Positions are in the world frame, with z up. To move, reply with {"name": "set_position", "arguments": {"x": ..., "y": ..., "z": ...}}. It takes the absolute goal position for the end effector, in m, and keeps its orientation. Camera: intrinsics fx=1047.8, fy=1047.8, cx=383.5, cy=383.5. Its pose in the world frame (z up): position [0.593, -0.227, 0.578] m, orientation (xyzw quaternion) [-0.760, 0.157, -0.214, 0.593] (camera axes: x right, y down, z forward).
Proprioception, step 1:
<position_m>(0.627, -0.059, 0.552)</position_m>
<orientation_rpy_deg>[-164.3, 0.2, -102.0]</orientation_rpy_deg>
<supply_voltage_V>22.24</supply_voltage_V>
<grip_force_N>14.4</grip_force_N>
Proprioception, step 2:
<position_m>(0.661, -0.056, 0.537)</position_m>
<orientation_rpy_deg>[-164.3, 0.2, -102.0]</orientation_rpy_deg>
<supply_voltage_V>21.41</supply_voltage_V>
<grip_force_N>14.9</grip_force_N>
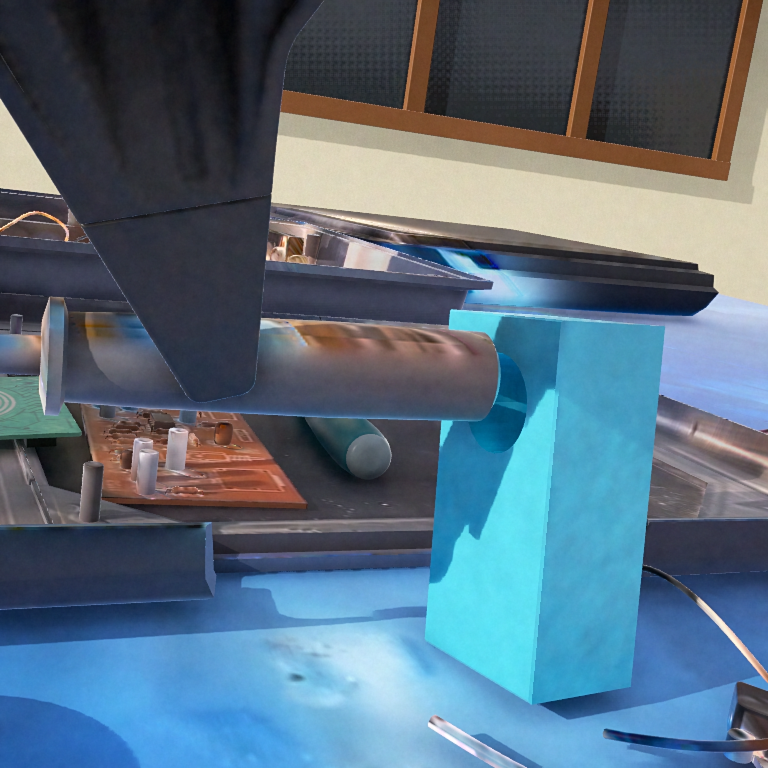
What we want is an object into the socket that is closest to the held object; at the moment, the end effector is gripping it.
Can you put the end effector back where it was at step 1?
{"name": "set_position", "arguments": {"x": 0.627, "y": -0.059, "z": 0.552}}
